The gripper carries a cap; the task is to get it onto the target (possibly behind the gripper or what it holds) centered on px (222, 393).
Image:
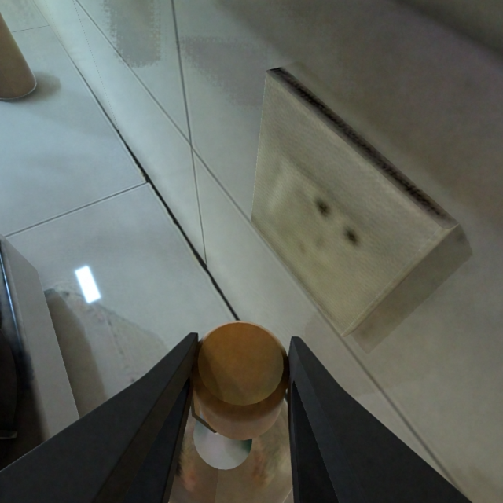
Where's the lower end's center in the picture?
[240, 392]
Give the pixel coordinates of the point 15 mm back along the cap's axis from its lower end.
[243, 377]
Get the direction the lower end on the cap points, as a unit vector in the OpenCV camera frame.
[-0.09, 0.70, 0.71]
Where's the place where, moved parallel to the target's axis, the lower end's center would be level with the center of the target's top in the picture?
[240, 393]
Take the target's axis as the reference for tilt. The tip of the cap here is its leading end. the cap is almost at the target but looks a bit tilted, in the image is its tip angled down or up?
its tip is angled down.
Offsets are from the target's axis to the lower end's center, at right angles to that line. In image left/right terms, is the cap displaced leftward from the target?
No
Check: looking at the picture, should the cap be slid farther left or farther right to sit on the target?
Farther left
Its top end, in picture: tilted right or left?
right
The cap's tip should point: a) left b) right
b
